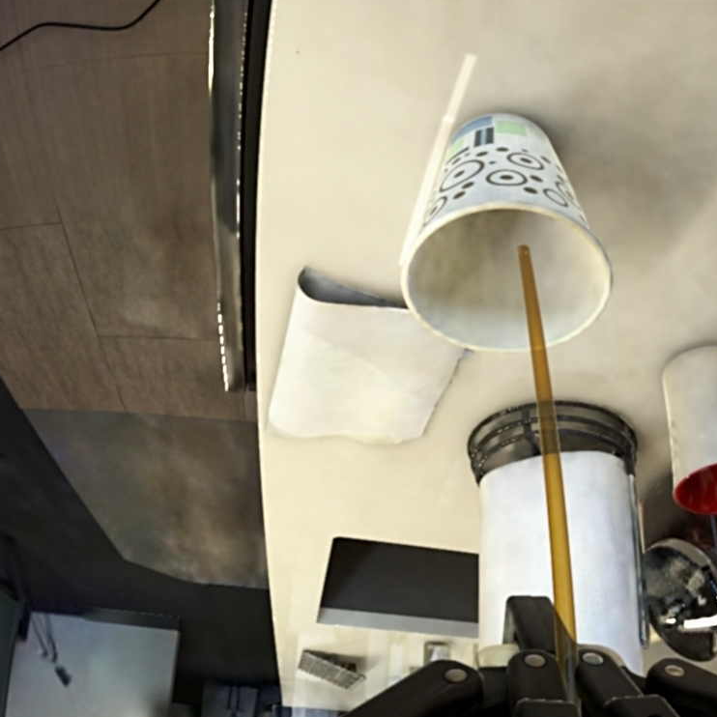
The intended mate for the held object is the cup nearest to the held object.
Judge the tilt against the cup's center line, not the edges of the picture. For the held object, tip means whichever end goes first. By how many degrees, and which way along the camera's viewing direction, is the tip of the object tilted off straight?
4.4° away from the camera

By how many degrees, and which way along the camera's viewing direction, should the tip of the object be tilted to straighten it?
4.4° toward the camera

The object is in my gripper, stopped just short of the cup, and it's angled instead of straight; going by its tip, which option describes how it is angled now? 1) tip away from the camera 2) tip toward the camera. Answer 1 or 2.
1

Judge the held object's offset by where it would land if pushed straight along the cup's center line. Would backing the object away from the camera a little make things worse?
No

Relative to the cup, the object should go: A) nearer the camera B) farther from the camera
B

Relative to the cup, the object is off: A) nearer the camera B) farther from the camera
A

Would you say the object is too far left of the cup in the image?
No

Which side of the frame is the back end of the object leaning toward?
Right

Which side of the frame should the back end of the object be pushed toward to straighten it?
Left
